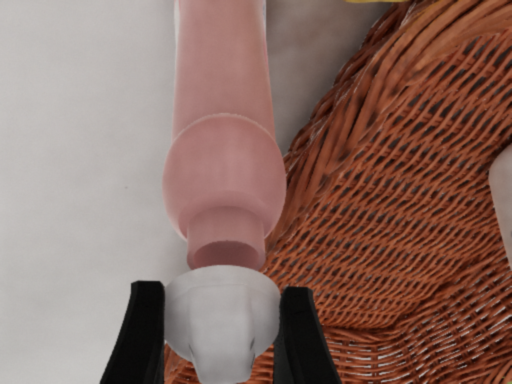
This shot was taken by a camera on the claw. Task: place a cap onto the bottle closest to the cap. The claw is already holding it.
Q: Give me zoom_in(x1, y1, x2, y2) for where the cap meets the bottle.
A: zoom_in(130, 164, 350, 384)
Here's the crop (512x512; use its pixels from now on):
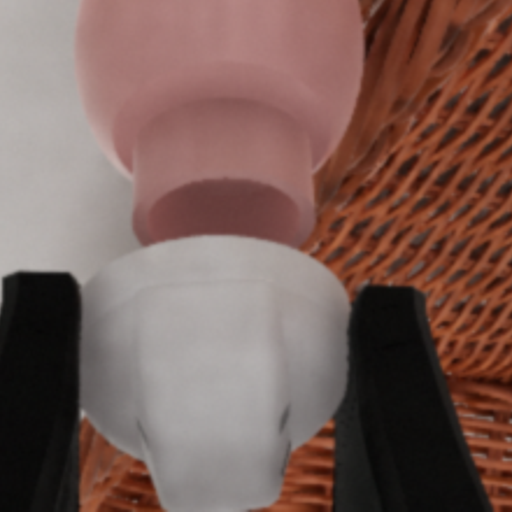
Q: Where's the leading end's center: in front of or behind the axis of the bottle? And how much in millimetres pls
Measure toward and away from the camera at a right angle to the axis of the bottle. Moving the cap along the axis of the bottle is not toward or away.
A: 3.4 mm behind
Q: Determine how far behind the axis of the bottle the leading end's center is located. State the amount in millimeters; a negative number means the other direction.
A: +3.4
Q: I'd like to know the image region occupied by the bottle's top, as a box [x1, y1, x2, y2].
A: [130, 169, 315, 271]
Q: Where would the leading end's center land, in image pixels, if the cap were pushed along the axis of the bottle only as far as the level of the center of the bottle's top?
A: (209, 240)
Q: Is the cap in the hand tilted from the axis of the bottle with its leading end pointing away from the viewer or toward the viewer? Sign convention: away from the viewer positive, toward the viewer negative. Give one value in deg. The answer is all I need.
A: +5
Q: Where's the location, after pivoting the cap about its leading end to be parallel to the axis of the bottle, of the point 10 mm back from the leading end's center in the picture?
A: (211, 408)
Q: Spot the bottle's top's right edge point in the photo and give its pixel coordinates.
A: (316, 220)
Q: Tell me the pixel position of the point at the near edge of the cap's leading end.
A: (208, 228)
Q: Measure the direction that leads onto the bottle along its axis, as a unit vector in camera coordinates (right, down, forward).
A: [-0.05, -0.77, 0.64]
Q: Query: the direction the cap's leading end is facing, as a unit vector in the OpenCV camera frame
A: [-0.07, -0.70, 0.71]
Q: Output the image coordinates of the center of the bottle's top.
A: (223, 222)
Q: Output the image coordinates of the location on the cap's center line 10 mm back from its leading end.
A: (214, 403)
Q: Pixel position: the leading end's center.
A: (210, 316)
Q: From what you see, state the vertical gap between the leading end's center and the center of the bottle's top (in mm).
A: 9.0
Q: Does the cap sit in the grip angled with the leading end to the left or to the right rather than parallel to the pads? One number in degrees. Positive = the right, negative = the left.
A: -2
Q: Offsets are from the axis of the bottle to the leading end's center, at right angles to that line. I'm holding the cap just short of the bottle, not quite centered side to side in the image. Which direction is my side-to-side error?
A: Leftward.
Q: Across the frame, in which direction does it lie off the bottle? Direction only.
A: left
